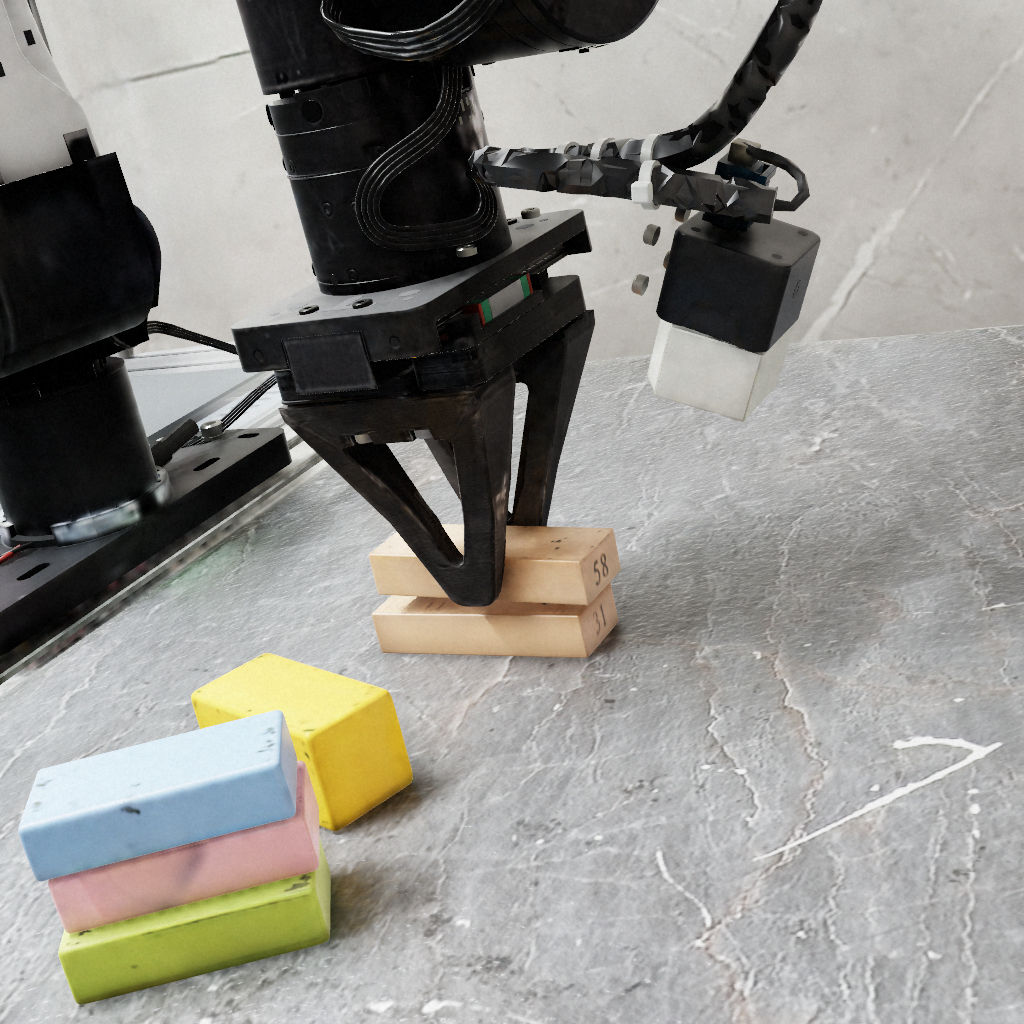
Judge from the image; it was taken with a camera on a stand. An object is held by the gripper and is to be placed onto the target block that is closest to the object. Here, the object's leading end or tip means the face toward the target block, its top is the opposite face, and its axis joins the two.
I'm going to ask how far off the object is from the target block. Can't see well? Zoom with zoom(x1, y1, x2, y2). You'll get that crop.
zoom(250, 380, 700, 830)
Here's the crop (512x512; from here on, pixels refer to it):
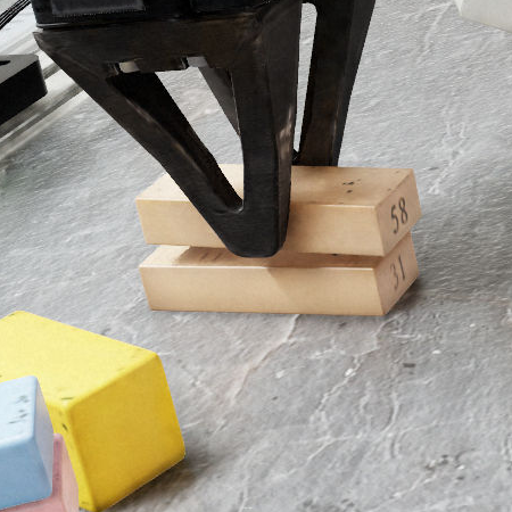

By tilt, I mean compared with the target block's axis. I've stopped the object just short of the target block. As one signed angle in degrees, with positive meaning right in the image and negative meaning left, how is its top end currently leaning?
2°

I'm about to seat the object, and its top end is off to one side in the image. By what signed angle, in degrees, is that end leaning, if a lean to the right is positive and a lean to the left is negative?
2°

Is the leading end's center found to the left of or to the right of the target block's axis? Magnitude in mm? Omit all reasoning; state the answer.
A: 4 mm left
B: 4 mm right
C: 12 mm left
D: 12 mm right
B

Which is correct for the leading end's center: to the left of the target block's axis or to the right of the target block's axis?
Right

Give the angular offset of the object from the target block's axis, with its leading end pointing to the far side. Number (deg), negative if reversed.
+1

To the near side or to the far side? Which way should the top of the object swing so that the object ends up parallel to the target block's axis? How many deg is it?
1° to the far side

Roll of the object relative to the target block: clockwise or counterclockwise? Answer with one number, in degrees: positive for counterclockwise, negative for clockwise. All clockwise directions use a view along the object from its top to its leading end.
-1

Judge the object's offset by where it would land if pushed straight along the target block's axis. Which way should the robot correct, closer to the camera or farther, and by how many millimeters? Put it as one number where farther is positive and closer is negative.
+6 mm

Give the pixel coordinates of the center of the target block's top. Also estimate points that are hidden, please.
(271, 247)

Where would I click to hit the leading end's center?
(281, 231)

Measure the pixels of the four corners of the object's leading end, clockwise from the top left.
(145, 245), (189, 208), (423, 216), (385, 257)

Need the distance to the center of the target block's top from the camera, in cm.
49.8 cm

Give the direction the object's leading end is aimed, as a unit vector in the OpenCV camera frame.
[0.19, 0.92, 0.36]

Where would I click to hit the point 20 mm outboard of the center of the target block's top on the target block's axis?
(255, 181)

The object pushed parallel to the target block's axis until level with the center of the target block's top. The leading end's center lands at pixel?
(286, 251)
